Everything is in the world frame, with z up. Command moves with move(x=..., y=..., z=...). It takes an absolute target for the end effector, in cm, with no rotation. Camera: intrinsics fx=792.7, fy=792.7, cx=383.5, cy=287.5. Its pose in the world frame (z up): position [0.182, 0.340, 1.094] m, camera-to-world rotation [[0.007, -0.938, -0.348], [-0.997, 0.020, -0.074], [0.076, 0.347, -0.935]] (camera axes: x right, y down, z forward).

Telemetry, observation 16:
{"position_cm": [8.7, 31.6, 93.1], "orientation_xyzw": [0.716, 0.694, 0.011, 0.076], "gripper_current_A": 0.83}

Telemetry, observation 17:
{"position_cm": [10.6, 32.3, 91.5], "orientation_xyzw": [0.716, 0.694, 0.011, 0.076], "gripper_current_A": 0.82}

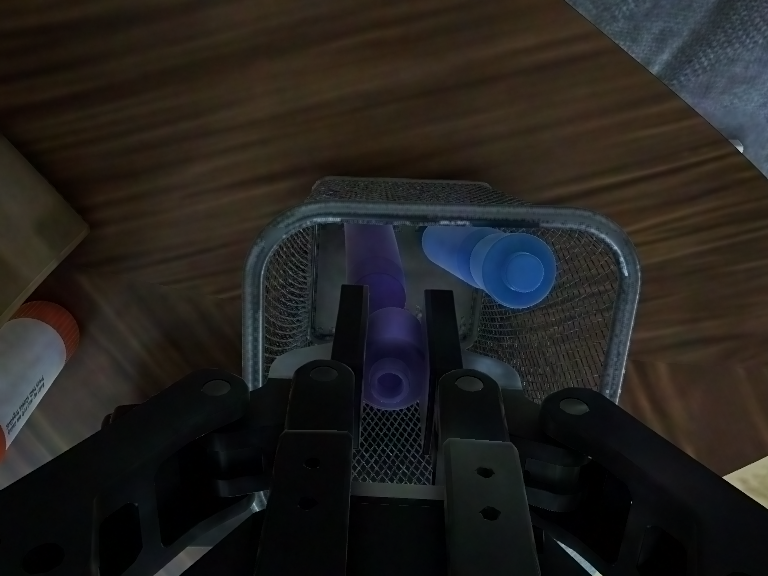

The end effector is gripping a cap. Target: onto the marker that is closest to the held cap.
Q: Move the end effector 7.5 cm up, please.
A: move(x=10.6, y=32.3, z=99.0)
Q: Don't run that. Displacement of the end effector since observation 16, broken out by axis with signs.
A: [1.9, 0.7, -1.6]
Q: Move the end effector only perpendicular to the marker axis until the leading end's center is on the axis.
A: move(x=10.8, y=32.5, z=91.5)
